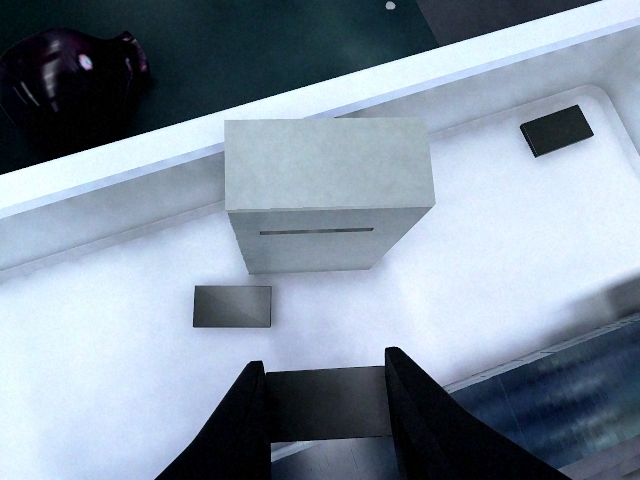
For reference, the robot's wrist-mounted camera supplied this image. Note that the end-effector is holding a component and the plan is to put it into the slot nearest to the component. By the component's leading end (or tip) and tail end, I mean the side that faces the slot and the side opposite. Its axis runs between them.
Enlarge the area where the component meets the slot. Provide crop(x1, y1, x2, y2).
crop(170, 90, 560, 480)
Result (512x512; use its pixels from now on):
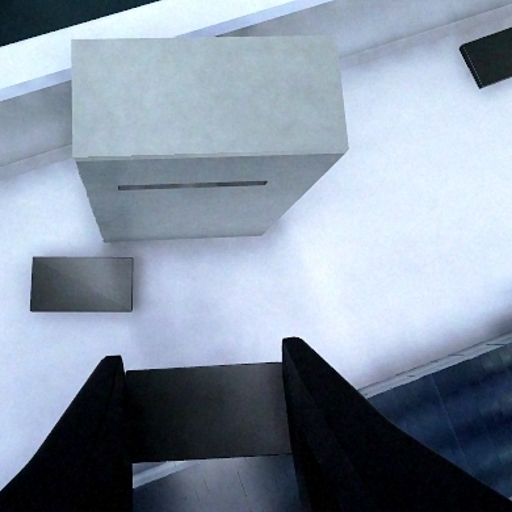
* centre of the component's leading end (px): (205, 365)
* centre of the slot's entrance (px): (193, 185)
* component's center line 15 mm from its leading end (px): (210, 456)
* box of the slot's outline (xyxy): [117, 180, 268, 190]
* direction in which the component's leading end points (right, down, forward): [-0.06, -0.97, 0.24]
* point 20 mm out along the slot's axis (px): (198, 288)
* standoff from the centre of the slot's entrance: 34.2 mm
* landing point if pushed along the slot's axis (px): (194, 177)
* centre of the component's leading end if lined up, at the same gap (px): (203, 365)
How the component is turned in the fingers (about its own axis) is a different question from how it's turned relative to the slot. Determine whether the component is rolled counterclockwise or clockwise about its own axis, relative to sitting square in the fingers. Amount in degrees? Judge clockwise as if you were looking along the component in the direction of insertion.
counterclockwise, 1 deg
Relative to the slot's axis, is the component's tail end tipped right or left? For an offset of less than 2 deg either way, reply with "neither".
neither
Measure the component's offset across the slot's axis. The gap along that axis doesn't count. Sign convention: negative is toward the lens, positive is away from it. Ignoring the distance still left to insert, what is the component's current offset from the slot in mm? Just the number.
-6.2
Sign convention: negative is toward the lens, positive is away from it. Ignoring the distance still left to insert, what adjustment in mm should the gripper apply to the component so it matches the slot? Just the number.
6.2
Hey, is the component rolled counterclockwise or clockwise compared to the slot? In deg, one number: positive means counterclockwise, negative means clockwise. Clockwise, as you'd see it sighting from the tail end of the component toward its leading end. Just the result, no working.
5
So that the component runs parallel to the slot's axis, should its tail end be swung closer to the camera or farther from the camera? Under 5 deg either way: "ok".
ok
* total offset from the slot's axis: 6.2 mm
